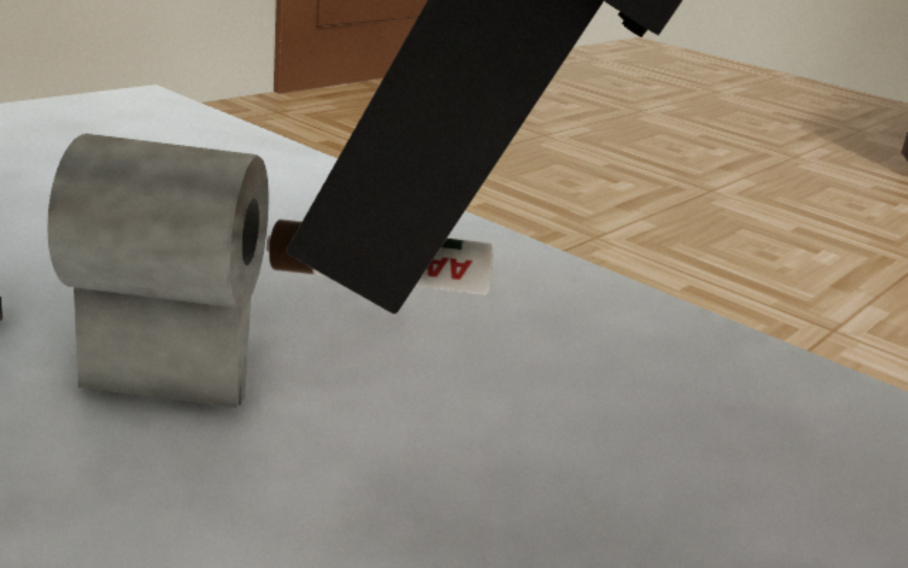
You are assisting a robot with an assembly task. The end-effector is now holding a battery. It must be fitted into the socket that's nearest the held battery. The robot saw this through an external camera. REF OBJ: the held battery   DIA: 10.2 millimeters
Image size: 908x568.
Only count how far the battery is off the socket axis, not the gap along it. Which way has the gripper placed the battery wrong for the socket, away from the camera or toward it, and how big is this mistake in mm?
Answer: Away from the camera, 2.7 mm.
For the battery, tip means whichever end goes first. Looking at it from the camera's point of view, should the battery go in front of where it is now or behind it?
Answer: front
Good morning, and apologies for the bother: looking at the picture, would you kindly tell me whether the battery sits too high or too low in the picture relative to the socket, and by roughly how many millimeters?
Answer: Too low, by 1.9 mm
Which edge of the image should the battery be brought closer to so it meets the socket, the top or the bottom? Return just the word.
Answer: top
